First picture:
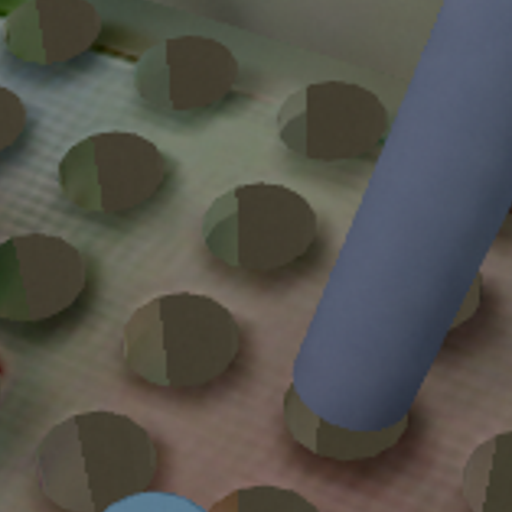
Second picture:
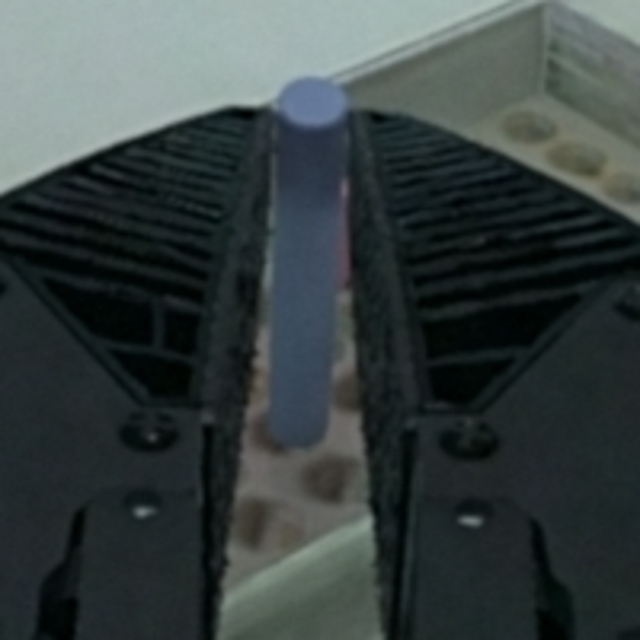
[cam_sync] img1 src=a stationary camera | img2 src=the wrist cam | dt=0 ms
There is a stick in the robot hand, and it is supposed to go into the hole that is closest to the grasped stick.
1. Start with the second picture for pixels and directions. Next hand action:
Swing the stick's top 17° away from the camera, pivoting on its leading end. Then slide it straight in.
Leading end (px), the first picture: (351, 384)
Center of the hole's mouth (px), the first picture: (346, 407)
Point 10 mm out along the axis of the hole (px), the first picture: (349, 326)
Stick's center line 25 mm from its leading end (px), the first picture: (475, 114)
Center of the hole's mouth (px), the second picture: (296, 432)
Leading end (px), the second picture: (298, 422)
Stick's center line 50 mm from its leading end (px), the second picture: (307, 213)
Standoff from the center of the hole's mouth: 2.4 mm
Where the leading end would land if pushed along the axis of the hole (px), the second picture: (297, 435)
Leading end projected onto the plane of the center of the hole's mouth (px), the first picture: (350, 403)
